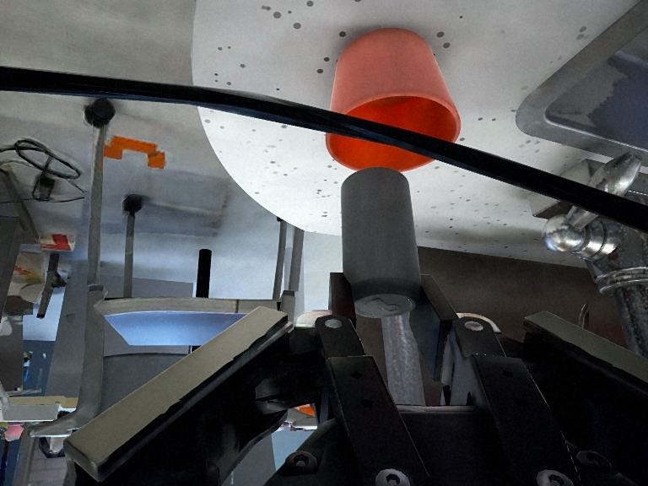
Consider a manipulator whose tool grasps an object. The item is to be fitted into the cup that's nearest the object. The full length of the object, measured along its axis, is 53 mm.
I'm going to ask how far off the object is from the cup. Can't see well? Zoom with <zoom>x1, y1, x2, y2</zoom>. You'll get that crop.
<zoom>200, 10, 580, 390</zoom>
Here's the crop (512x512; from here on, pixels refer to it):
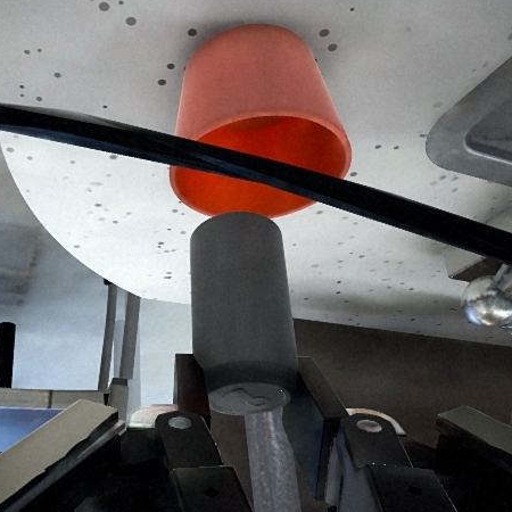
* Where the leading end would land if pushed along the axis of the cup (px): [229, 175]
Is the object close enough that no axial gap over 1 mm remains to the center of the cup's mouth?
No
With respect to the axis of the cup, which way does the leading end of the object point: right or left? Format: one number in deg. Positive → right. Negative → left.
0
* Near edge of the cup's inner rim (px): [255, 117]
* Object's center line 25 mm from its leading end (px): [240, 307]
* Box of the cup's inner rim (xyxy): [175, 116, 345, 218]
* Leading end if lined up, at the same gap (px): [265, 235]
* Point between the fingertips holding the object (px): [241, 380]
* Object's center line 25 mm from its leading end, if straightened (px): [242, 312]
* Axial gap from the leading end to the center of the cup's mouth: 22.4 mm
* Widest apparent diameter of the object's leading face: 90 px
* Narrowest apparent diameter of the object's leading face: 55 px
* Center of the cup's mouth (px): [259, 174]
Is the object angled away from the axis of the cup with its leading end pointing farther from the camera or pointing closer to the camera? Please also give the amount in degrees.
8 deg farther
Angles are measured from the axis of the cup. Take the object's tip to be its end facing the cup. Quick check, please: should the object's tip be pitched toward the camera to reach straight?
Yes
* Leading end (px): [235, 236]
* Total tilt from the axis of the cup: 8 deg
